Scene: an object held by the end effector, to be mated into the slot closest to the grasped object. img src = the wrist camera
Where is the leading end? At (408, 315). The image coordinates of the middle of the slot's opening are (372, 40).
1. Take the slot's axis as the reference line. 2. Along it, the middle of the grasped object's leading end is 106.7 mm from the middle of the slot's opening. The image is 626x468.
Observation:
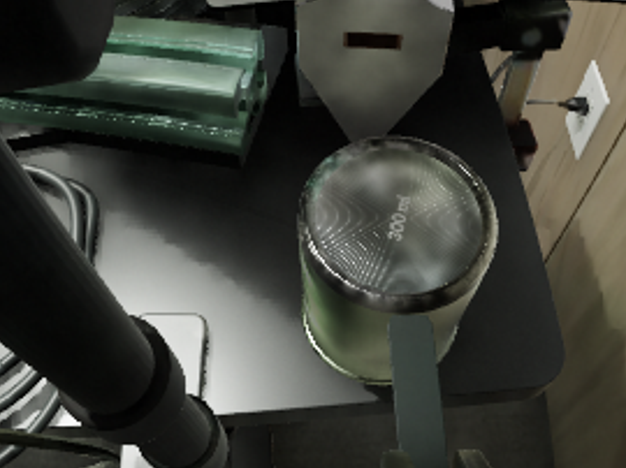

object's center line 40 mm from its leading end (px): (422, 460)
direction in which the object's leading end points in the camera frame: [-0.03, -0.95, 0.31]
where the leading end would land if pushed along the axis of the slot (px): (399, 40)
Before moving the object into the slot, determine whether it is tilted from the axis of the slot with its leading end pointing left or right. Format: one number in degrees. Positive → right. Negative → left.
-5
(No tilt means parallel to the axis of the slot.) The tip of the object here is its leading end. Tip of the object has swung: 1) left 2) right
1
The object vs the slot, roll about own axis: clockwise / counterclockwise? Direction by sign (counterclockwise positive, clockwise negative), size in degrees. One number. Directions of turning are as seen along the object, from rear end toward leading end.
-3
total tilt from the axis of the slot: 5 deg
